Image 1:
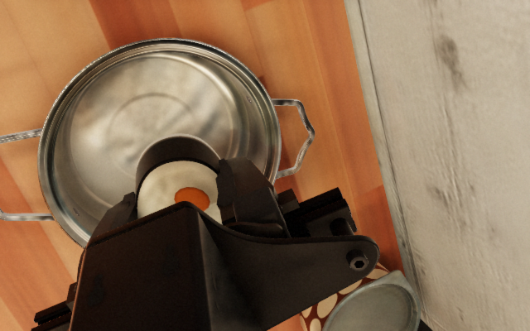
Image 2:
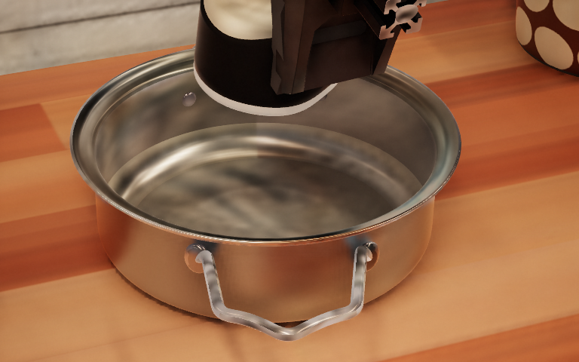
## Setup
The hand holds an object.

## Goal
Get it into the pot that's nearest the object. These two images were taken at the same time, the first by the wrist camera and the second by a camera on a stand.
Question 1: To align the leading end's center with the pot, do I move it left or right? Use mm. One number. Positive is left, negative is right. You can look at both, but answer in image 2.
+0.6

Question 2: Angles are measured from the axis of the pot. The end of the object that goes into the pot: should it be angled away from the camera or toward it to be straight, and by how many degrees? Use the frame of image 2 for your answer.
Toward the camera, 10°

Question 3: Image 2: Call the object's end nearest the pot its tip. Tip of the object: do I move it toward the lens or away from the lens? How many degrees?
Toward the lens, 10°

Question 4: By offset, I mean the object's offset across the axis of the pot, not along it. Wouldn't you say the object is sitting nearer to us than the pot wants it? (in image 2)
No

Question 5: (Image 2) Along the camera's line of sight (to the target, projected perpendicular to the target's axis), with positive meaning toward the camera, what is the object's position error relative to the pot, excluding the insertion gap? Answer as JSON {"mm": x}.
{"mm": -1.5}

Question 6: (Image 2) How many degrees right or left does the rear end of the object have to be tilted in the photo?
6° left.

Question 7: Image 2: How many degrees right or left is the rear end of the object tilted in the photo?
6° right.
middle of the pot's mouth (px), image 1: (169, 161)
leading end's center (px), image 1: (182, 177)
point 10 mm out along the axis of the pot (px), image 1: (174, 170)
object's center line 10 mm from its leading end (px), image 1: (184, 190)
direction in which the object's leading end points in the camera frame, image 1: [-0.20, -0.46, 0.87]
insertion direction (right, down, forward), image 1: [-0.37, -0.35, 0.86]
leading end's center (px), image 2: (268, 72)
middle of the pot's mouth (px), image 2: (265, 132)
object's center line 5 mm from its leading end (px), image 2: (271, 57)
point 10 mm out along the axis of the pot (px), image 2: (266, 98)
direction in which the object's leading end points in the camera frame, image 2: [-0.13, 0.73, 0.67]
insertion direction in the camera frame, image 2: [-0.02, 0.84, 0.54]
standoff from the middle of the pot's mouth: 16.5 mm
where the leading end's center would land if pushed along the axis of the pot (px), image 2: (268, 129)
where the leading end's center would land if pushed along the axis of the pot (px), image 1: (172, 162)
